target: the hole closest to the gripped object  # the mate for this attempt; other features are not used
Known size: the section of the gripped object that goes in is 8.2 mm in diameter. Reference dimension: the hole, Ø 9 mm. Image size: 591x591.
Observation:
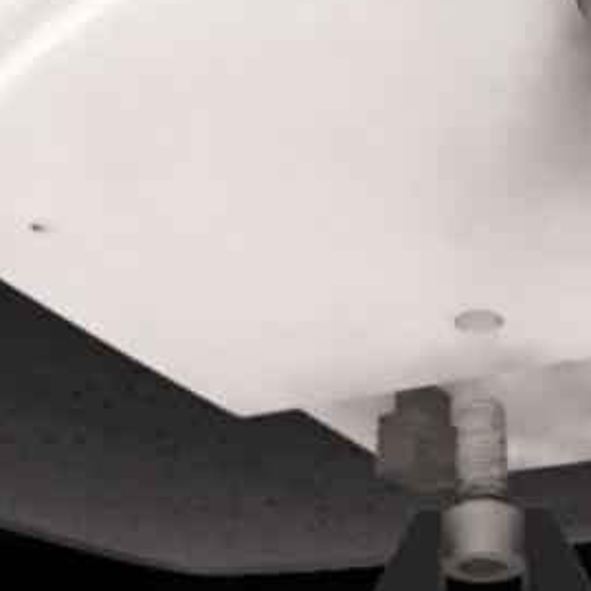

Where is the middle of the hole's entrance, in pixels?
(479, 323)
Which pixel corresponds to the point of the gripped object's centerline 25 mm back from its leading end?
(483, 547)
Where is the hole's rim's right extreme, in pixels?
(503, 322)
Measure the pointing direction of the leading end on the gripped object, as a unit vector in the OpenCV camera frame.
[0.02, -0.77, 0.64]
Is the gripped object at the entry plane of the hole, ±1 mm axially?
No
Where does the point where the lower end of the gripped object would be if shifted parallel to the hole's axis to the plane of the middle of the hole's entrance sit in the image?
(480, 317)
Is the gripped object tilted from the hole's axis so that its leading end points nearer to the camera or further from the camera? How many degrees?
Further, 13°
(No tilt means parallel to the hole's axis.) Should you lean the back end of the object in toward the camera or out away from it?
away
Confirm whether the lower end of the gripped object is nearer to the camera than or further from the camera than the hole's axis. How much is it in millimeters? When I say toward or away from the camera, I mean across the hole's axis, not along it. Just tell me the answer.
Nearer, 2.2 mm
